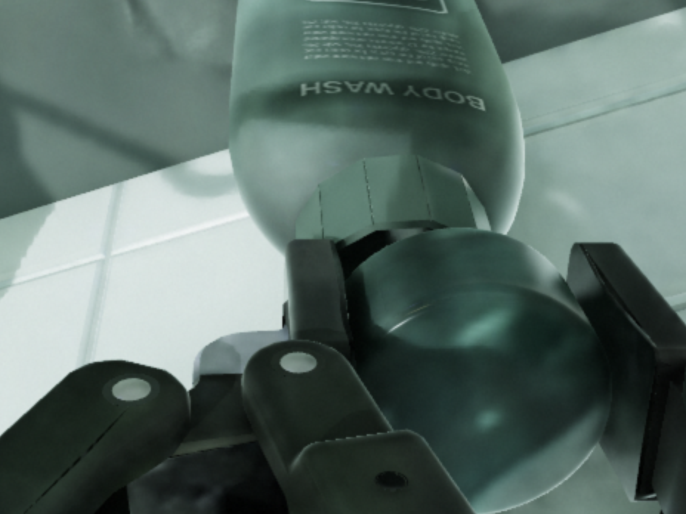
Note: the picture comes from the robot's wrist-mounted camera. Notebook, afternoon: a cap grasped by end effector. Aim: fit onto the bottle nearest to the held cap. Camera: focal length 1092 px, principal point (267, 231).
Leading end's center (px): (449, 330)
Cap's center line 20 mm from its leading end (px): (475, 399)
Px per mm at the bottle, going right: 6.4
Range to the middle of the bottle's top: 17.3 cm
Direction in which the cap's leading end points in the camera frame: [-0.02, -0.38, 0.92]
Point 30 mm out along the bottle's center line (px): (427, 443)
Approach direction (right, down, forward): [-0.01, -0.55, 0.83]
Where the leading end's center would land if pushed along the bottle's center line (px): (443, 307)
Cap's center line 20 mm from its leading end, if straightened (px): (470, 422)
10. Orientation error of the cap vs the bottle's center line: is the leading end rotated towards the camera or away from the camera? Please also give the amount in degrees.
Away, 11°
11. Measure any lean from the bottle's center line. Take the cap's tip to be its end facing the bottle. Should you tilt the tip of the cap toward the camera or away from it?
toward
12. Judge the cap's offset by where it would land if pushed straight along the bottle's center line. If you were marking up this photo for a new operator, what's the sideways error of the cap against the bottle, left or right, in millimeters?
Right, 6 mm
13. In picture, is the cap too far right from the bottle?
Yes
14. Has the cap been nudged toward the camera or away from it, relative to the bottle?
Away from it
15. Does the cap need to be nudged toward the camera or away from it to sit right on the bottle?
Toward it
